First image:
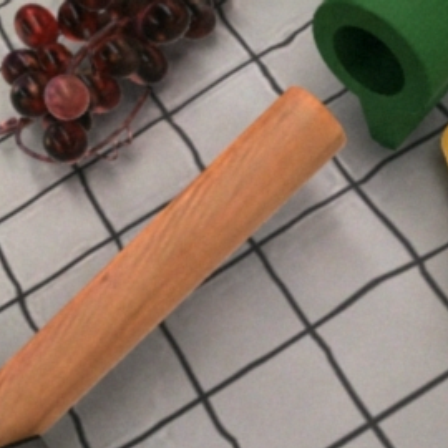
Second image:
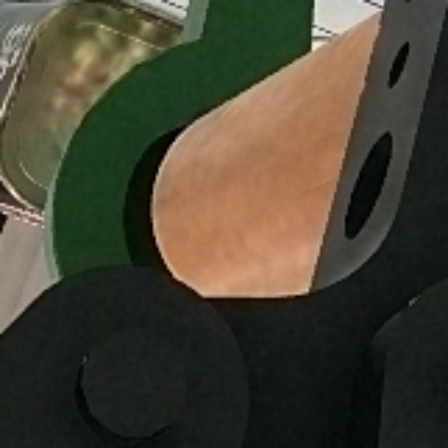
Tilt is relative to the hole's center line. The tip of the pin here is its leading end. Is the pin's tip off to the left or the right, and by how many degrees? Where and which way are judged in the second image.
The left, 8°

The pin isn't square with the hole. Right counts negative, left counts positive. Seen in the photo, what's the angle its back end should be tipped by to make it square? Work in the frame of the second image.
8°

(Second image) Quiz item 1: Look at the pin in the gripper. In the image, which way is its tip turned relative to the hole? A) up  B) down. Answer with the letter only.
B

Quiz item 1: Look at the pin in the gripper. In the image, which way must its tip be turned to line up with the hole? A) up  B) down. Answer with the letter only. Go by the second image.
A

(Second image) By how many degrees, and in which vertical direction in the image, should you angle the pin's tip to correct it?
4° up
